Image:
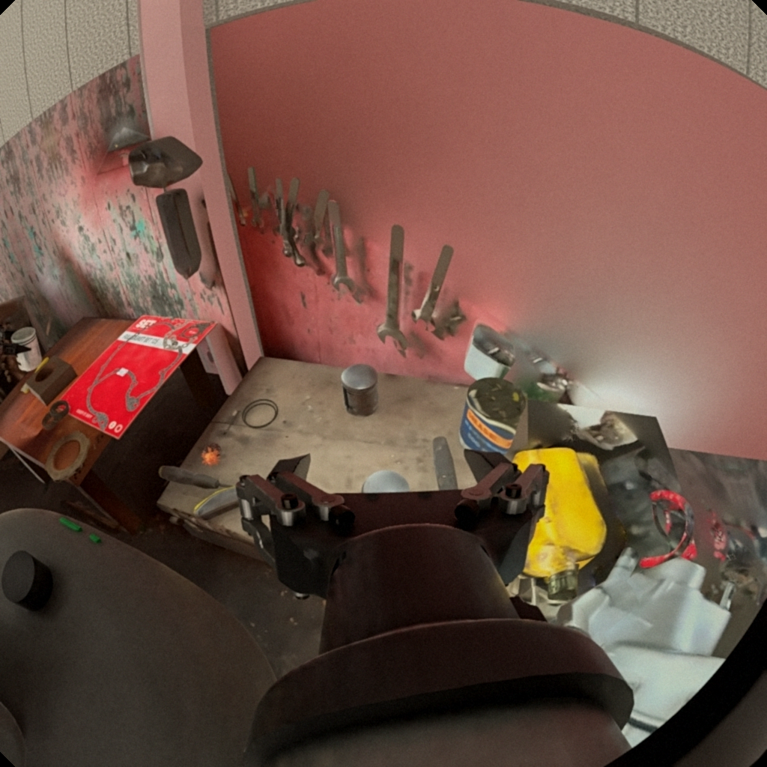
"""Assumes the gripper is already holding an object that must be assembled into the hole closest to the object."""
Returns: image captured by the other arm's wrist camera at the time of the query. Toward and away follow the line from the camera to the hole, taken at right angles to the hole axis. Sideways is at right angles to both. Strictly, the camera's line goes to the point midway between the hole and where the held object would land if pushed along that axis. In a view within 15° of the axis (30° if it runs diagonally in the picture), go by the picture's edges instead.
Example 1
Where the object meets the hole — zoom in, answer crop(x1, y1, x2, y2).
crop(0, 320, 100, 420)
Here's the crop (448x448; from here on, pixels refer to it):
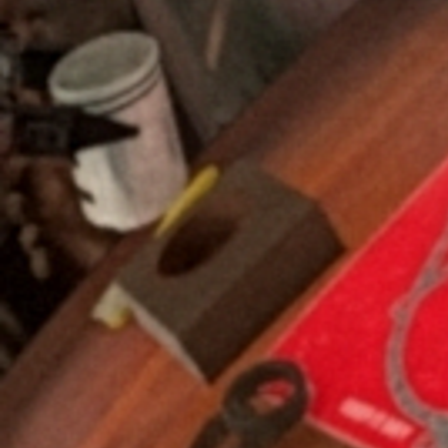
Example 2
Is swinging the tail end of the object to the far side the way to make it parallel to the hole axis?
Yes
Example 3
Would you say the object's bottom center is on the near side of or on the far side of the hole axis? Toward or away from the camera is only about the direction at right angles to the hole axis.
Far side
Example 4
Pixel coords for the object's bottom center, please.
[137, 196]
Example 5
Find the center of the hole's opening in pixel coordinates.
[200, 236]
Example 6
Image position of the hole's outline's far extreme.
[188, 218]
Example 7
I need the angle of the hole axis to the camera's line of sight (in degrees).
67°
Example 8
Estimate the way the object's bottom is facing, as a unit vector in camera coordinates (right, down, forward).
[-0.23, 0.81, 0.53]
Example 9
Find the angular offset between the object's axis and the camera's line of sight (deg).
63°
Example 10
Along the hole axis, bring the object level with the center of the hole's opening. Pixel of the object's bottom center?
[169, 248]
